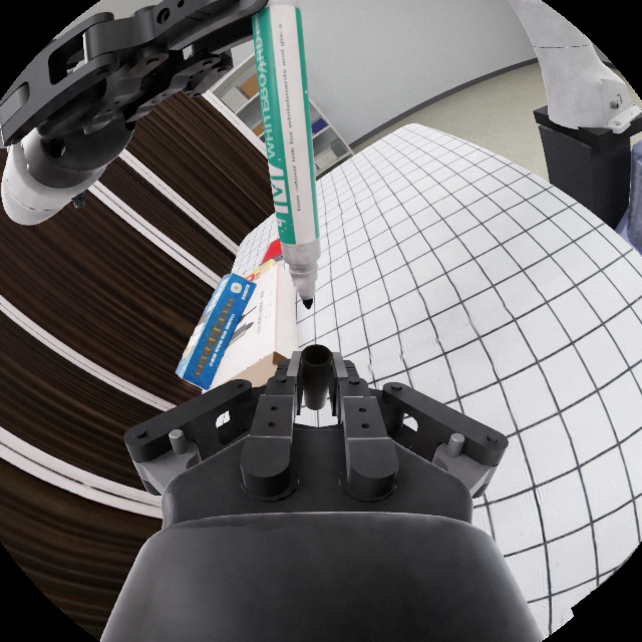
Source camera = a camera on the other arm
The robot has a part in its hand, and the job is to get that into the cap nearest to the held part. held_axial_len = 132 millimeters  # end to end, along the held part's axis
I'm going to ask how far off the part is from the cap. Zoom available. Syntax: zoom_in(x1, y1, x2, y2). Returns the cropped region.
zoom_in(250, 270, 390, 410)
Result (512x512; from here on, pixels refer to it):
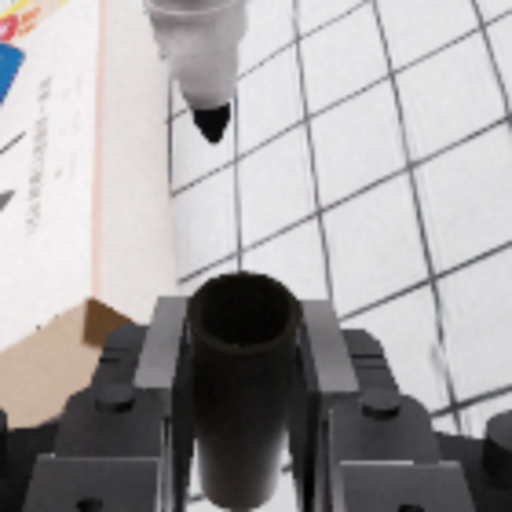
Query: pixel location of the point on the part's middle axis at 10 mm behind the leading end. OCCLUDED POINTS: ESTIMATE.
[206, 79]
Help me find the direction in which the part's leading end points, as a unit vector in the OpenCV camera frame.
[0.07, 0.75, 0.66]
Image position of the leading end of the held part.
[214, 143]
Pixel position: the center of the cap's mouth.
[243, 309]
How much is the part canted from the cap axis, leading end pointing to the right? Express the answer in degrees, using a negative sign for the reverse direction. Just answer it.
6
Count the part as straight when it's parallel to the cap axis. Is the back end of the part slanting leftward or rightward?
It slants leftward.
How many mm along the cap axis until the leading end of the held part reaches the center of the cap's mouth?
22.8 mm
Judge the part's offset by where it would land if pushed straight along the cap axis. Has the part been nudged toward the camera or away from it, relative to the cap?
Away from it
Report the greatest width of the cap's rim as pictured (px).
94
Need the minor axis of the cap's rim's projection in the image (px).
69
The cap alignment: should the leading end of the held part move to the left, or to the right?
right
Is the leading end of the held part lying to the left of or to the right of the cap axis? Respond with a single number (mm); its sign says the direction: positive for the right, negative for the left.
-4.3
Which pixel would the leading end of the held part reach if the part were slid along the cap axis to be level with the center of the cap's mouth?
[214, 268]
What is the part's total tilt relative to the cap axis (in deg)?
6
